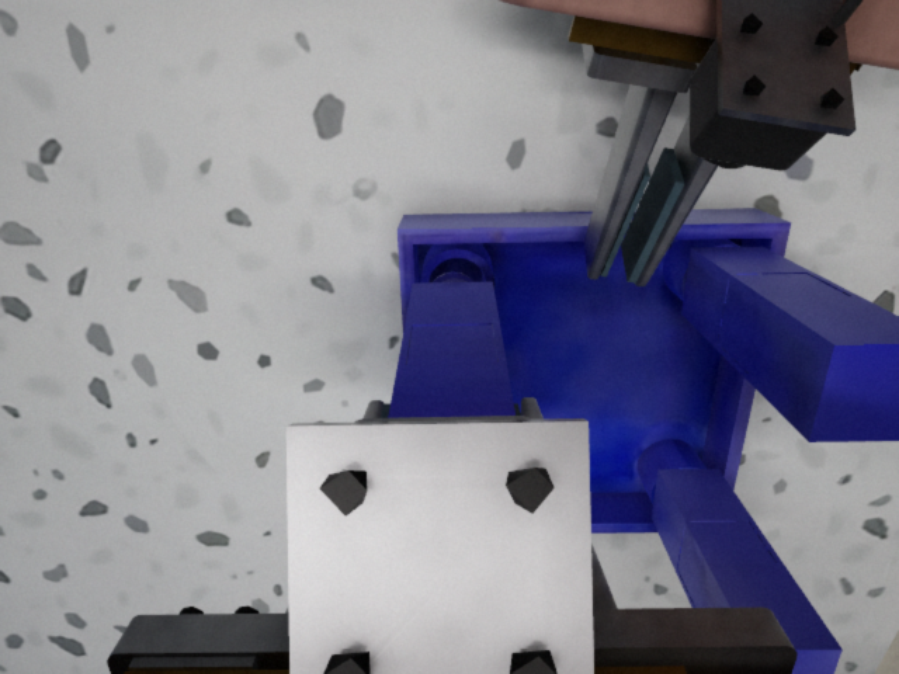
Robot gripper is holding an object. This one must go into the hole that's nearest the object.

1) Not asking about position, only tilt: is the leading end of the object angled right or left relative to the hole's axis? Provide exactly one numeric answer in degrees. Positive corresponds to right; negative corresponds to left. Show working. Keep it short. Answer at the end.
Leading end at [453, 294]
50 mm back along its center line: [453, 348]
If it were straight, that would be at [452, 341]
The difference has a component of 1.2 px right
At about 2.92 px/mm, that's 1.2 / 2.92 = 0.4 mm
Its tail end leans asin(0.4 / 50) = 0° that way
Final answer: 0
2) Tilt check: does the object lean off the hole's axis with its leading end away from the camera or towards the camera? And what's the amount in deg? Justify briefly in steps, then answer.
If it were straight, the object would be seen about 19° from end-on
It's seen about 22° from end-on
Its tail end leans 22 - 19 = 3° away from the camera, so its leading end points towards the camera
Final answer: 3° towards
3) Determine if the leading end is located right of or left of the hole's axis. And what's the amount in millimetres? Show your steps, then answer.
Leading end at [453, 294], hole at [457, 286]
Gap along the axis ≈ 8.0 mm
Pushed straight in, it lands at [453, 288]
Its miss has a component of 3.8 px left
Scale that way ≈ 2.3 px/mm
Offset = 3.8 / 2.3 = 1.7 mm
Final answer: 1.7 mm left
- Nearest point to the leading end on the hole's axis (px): [457, 291]
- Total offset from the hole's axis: 1.9 mm
